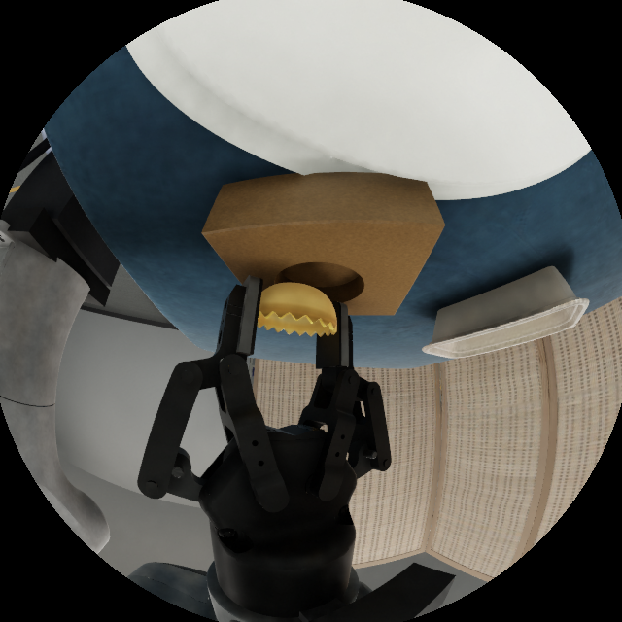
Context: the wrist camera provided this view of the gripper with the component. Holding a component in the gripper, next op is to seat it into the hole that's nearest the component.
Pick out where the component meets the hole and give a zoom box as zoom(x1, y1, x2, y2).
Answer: zoom(170, 170, 400, 400)
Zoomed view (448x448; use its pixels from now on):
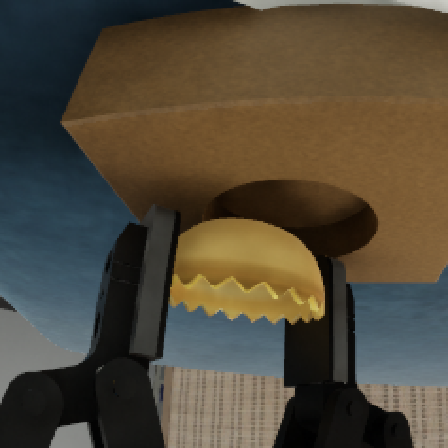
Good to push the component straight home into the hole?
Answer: No. Swing the component's back end 3.4° right and 6.4° closer to the camera, pivoting on its leading end. Shift the component 12.0 mm right. Then push it straight in.
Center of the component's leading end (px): (247, 234)
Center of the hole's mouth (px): (290, 227)
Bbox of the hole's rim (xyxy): [203, 179, 378, 262]
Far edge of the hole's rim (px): (284, 261)
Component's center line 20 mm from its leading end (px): (237, 303)
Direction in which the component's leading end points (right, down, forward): [0.11, -0.96, 0.26]
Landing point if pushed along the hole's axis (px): (247, 227)
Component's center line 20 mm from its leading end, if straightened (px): (241, 301)
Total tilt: 7.2°
